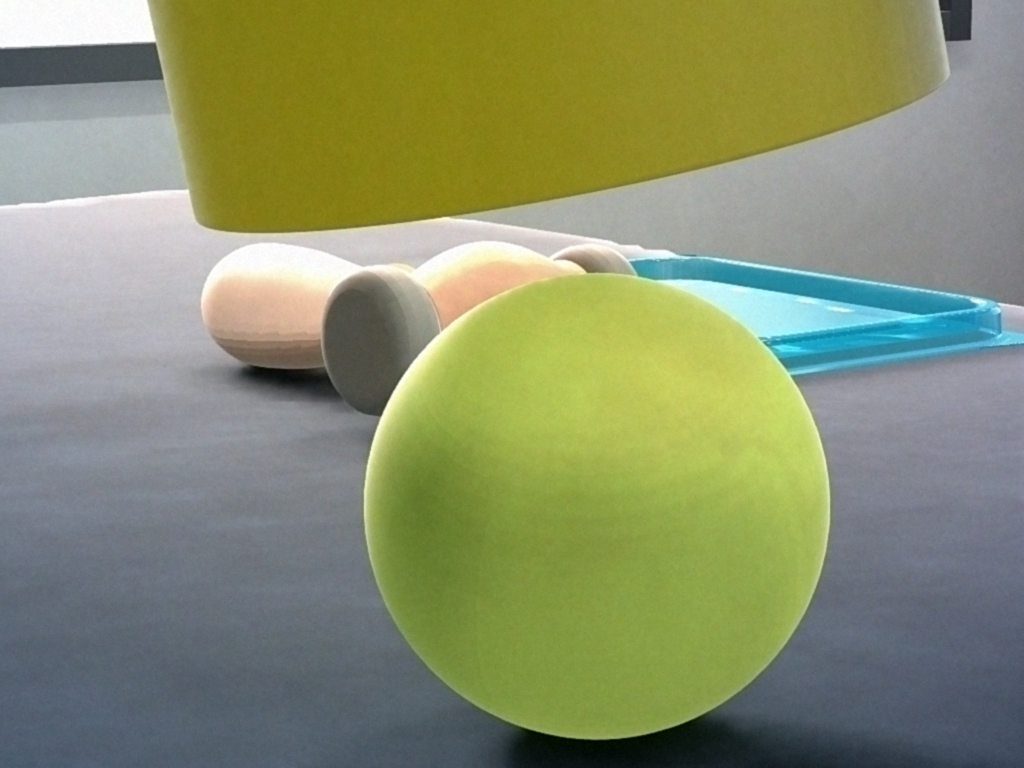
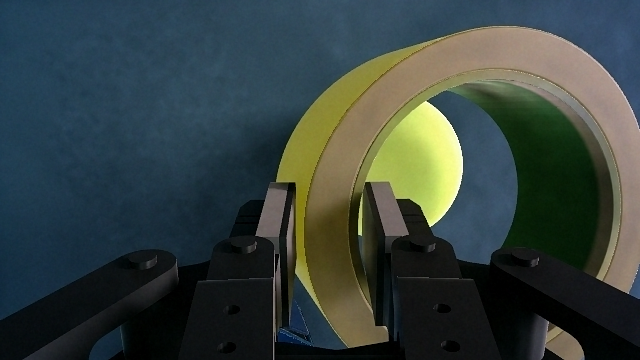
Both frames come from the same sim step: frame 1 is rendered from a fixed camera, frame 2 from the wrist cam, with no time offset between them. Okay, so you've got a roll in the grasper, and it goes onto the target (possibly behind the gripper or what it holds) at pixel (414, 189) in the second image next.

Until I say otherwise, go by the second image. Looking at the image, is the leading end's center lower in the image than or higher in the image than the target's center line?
Higher

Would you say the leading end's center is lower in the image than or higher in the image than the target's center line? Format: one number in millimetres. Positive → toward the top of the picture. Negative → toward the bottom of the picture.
4.6

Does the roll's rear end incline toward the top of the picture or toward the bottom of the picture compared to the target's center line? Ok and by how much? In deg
11° up

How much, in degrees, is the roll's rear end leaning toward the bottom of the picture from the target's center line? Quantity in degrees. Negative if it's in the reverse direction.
-11
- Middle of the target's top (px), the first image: (597, 278)
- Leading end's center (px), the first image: (568, 146)
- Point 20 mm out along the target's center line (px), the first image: (597, 133)
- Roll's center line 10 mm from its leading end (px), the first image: (554, 73)
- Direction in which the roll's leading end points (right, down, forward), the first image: [0.19, 0.96, 0.19]
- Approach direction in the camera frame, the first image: [0.00, 0.99, 0.17]
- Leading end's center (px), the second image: (421, 194)
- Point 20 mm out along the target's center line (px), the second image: (435, 206)
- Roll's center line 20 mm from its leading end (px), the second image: (445, 203)
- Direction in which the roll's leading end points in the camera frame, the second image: [-0.22, -0.11, 0.97]
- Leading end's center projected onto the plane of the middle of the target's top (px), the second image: (402, 178)
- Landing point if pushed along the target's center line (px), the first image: (568, 283)

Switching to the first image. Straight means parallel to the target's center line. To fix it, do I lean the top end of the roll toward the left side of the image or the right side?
Right side

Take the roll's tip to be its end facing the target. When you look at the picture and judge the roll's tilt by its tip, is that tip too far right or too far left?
The tip is too far right.

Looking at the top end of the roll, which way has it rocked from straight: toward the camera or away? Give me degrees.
Toward the camera, 2°

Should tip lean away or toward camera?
toward
